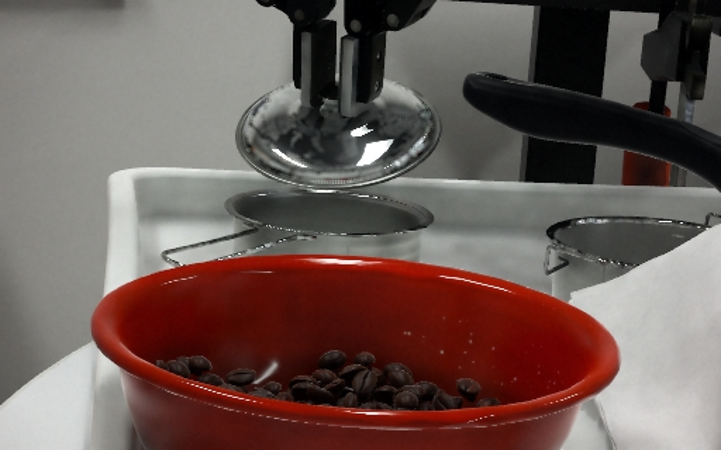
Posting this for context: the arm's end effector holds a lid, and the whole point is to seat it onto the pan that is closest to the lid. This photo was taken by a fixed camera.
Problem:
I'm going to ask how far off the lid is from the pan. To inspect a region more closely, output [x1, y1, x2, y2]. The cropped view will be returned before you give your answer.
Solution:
[70, 0, 510, 440]
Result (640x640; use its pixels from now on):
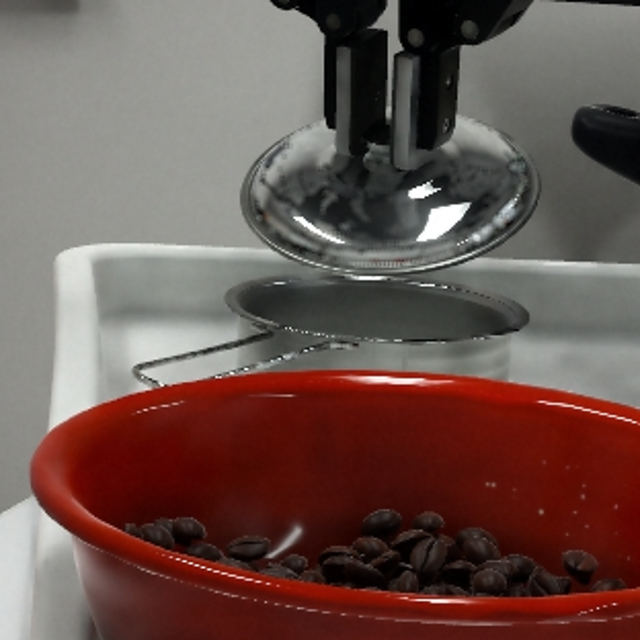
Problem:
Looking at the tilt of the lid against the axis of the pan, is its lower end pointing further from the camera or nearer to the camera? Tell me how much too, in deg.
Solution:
further, 24°
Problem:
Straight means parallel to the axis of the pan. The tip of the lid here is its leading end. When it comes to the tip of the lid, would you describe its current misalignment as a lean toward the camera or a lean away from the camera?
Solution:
Away
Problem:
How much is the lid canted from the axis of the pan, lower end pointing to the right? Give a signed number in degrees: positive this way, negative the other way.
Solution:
+6
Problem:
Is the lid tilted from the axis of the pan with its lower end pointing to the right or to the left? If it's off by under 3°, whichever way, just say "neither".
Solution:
right
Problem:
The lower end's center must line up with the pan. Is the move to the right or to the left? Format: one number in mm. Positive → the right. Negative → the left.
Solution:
-2.0
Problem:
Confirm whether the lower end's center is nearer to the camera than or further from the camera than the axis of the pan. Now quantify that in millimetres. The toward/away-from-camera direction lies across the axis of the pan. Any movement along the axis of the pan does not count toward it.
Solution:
Hard to tell from this view: probably between 14.0 mm nearer and 1.0 mm nearer. I'd look again from closer, or from another side.
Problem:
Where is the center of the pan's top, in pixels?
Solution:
x=376, y=304
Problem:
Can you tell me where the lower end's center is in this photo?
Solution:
x=390, y=192
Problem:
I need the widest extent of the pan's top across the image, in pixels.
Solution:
304 px
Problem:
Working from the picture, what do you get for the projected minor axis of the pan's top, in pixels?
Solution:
67 px
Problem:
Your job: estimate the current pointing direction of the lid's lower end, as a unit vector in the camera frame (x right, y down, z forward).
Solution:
[0.05, 0.80, 0.60]
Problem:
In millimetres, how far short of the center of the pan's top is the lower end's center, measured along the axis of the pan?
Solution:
37.7 mm
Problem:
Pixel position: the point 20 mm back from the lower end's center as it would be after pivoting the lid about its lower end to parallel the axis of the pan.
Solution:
x=394, y=130
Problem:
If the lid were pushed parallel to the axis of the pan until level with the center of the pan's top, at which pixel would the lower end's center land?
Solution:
x=382, y=307
